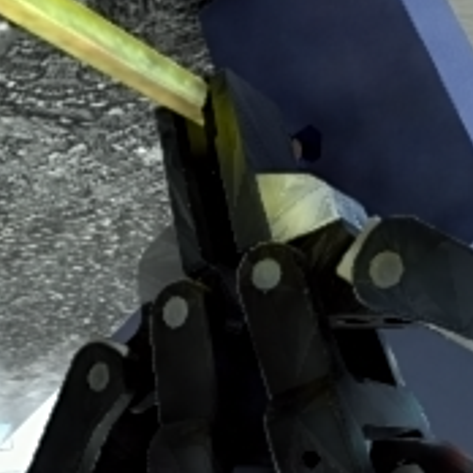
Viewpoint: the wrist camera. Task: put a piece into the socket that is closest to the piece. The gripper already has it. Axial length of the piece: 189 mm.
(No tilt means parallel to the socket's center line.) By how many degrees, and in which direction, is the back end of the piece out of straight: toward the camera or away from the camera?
7.1°, toward the camera

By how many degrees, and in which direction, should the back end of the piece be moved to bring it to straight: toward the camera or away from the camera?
7.1°, away from the camera

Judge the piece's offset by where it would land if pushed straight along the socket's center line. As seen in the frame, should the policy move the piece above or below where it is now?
Above

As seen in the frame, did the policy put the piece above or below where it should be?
Below

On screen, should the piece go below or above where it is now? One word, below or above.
above

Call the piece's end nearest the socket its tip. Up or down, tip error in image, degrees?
Down 8.4°

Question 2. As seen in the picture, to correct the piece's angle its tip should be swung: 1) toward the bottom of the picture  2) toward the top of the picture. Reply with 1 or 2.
2

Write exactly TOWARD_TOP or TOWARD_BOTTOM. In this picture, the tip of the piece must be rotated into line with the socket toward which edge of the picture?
TOWARD_TOP
